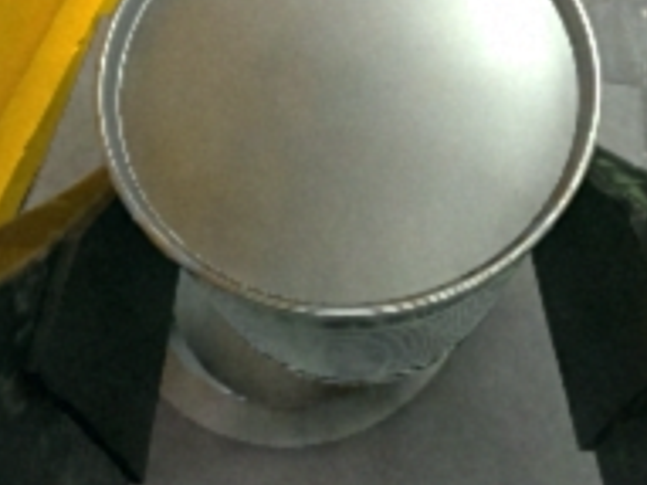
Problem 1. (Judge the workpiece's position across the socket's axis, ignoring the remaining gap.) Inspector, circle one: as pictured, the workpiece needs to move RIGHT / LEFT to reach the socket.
Left
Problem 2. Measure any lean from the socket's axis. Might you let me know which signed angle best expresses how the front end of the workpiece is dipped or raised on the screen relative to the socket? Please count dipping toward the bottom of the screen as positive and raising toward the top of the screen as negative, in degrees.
+2°
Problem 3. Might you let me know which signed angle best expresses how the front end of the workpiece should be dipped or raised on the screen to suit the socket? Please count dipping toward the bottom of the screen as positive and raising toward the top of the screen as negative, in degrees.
-2°
